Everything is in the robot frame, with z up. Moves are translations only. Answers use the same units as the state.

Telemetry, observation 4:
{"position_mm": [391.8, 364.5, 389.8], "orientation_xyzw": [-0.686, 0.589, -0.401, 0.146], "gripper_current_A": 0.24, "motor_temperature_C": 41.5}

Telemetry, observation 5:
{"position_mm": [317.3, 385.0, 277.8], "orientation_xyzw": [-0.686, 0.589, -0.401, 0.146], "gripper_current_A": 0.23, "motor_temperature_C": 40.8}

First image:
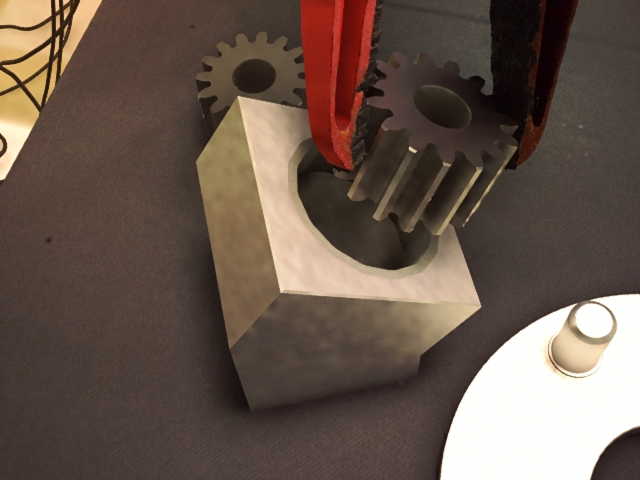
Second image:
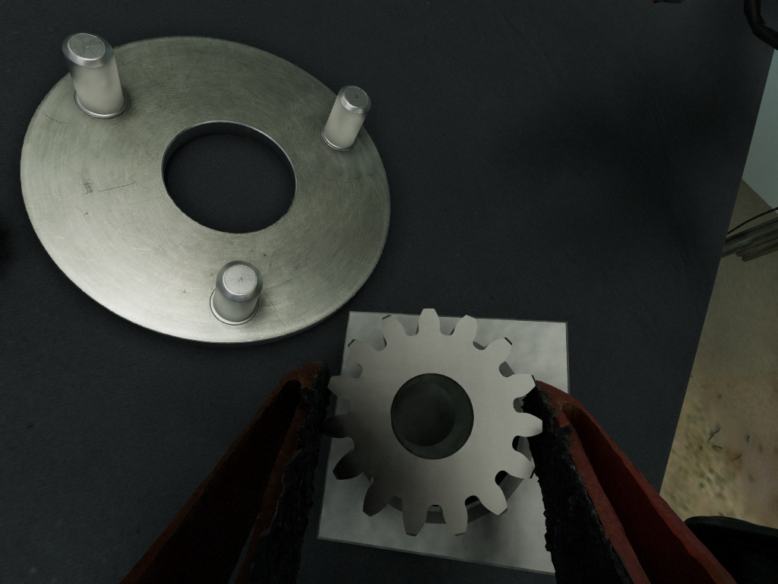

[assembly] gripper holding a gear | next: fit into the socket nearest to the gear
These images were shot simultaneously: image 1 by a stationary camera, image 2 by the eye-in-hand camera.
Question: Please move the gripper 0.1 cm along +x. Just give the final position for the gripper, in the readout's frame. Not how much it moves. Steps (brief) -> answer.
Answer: Now at [317.3, 385.0, 277.8]
Move by [1.0, 0.0, 0.0]
x: 317.3 + 1.0 = 318.3
y: 385.0 + 0.0 = 385.0
z: 277.8 + 0.0 = 277.8
Answer: [318.3, 385.0, 277.8]
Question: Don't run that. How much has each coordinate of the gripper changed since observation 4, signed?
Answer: [-74.5, 20.5, -112.0]
